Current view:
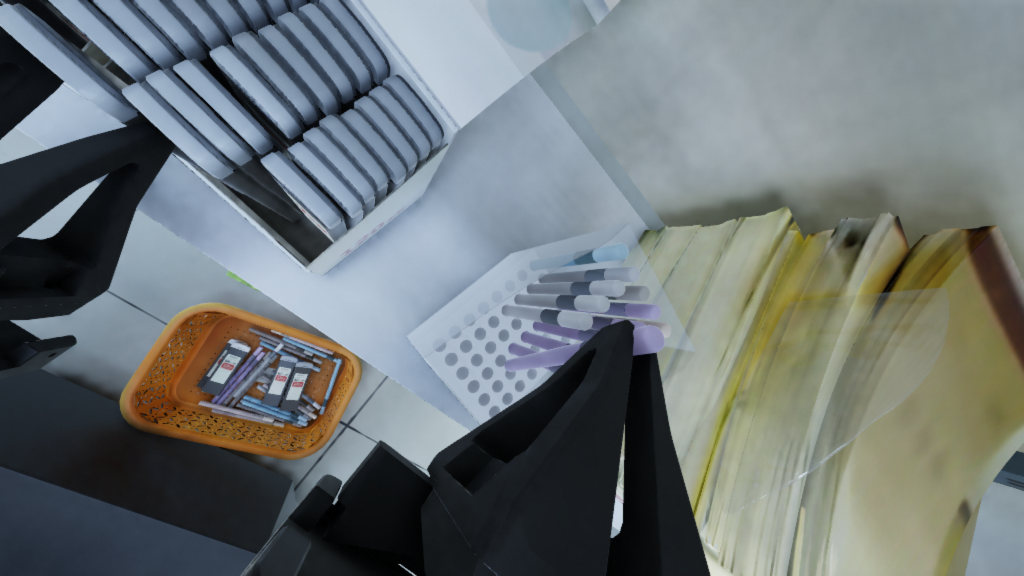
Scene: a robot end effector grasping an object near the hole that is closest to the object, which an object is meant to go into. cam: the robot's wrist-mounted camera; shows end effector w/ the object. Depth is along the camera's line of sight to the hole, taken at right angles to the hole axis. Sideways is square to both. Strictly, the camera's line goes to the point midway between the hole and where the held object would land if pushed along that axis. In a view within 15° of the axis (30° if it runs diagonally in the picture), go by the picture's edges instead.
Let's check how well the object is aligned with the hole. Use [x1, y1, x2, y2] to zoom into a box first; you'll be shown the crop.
[460, 330, 560, 430]
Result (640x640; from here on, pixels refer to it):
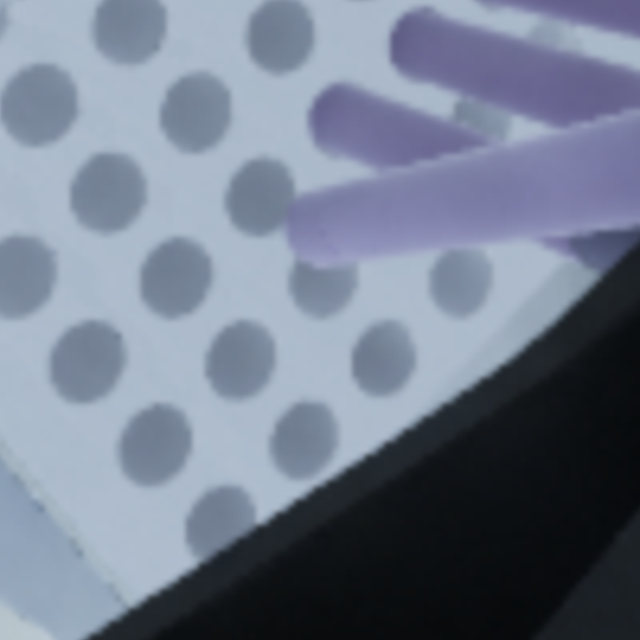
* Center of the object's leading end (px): [315, 228]
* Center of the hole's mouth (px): [262, 197]
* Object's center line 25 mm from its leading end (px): [400, 212]
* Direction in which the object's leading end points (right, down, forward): [-0.35, 0.30, 0.89]
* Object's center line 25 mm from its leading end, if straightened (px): [420, 285]
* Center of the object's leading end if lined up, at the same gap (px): [315, 225]
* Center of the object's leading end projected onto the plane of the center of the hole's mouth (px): [263, 200]

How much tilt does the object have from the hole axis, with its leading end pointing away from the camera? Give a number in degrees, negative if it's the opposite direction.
12.2

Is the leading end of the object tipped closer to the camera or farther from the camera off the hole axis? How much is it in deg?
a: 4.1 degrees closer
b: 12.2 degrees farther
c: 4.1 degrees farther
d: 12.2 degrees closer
b

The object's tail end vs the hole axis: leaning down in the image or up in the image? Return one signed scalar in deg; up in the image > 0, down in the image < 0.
12.4
